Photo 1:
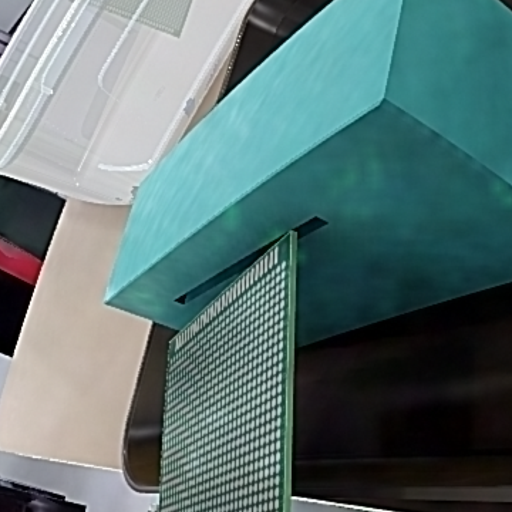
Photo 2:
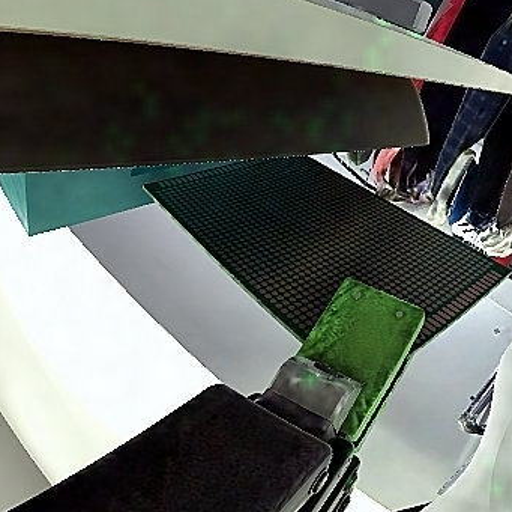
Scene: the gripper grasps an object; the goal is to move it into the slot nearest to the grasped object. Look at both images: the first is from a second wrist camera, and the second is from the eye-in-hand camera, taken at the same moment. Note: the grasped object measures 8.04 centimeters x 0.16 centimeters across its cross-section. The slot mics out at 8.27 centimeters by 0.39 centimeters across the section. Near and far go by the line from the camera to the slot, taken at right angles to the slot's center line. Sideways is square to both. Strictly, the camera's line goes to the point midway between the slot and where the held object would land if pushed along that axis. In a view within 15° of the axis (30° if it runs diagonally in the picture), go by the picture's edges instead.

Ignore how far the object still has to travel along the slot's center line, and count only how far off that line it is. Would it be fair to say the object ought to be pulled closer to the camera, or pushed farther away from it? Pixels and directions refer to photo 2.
pulled

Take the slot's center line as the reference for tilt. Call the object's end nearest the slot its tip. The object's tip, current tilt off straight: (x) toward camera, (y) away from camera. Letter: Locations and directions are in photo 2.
y

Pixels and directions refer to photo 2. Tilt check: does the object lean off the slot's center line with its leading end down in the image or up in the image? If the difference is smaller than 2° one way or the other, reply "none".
none

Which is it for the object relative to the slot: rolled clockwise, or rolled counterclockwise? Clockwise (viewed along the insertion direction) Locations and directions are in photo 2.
Counterclockwise

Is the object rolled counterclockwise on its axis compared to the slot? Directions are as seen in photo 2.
Yes
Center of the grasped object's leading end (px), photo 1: (222, 294)
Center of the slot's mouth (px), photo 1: (238, 267)
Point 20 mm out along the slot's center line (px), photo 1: (222, 331)
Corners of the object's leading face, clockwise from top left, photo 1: (169, 341), (291, 229), (297, 231), (174, 342)
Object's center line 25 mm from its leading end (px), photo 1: (217, 378)
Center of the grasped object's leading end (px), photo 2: (225, 166)
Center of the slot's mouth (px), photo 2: (210, 154)
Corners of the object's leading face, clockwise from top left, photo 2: (142, 184), (294, 148), (294, 151), (142, 188)
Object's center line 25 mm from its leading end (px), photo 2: (258, 190)
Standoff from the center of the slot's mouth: 9.0 mm
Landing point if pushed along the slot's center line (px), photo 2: (213, 157)
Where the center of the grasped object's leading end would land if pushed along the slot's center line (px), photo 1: (229, 266)

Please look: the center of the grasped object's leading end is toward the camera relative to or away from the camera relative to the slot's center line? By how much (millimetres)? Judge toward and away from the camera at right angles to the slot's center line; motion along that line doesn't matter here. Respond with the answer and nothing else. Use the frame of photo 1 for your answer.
0.9 mm away

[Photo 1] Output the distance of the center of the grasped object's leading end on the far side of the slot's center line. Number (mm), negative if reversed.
0.9
